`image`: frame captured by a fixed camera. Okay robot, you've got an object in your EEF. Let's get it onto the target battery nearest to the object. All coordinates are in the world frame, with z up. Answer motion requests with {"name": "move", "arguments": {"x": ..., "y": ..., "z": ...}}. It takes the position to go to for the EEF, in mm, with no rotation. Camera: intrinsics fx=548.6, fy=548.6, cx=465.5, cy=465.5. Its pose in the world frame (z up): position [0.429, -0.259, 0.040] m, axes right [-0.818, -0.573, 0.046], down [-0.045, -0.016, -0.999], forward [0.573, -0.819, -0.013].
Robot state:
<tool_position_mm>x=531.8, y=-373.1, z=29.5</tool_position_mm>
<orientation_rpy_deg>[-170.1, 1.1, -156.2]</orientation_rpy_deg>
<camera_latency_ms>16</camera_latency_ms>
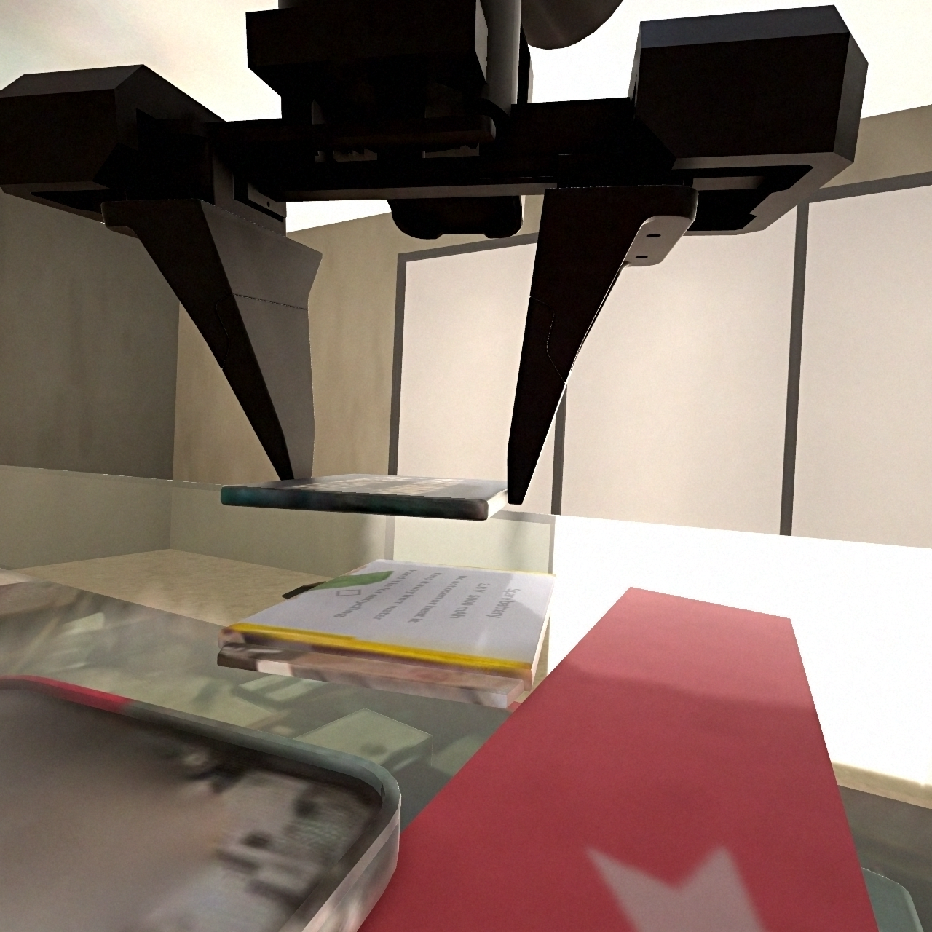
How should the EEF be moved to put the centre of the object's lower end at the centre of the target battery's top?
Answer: {"name": "move", "arguments": {"x": 515.9, "y": -367.7, "z": 6.7}}
